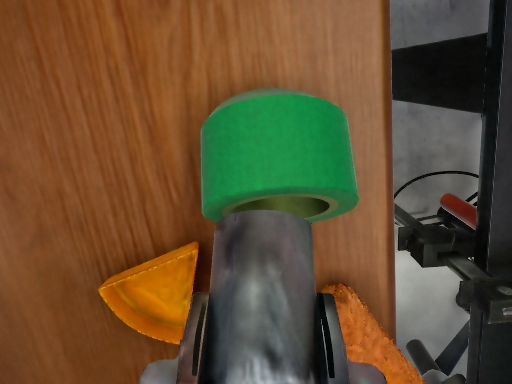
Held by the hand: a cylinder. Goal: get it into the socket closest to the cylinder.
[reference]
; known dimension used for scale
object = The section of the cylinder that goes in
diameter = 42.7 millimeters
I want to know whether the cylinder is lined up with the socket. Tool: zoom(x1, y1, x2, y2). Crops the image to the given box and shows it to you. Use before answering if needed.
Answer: zoom(80, 74, 390, 384)
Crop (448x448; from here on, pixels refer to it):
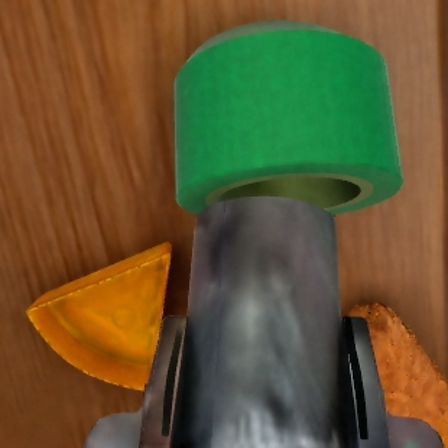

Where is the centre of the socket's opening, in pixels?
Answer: (288, 197)

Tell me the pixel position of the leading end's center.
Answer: (265, 226)

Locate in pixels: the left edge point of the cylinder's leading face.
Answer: (195, 226)

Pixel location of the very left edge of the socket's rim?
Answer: (218, 202)

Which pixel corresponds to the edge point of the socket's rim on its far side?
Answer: (288, 213)

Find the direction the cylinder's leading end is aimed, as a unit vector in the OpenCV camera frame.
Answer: [0.03, -0.88, 0.47]

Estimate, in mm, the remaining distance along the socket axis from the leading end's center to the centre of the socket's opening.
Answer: 11 mm

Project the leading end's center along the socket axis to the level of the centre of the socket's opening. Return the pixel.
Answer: (263, 190)

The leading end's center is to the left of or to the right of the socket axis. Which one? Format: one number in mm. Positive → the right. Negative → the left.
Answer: -8

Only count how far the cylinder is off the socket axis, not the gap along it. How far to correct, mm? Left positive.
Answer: -8 mm

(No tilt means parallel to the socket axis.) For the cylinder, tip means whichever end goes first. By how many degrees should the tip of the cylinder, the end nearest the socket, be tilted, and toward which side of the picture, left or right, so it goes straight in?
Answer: 4° to the left

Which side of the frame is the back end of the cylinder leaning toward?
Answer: Left

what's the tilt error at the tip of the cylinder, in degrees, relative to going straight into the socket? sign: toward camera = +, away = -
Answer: -11°

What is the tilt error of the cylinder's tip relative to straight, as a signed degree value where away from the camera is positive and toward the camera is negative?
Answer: +11°

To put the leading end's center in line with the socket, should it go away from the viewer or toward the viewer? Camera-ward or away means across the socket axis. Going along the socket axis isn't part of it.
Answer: Away

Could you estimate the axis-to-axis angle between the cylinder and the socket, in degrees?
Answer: 12°
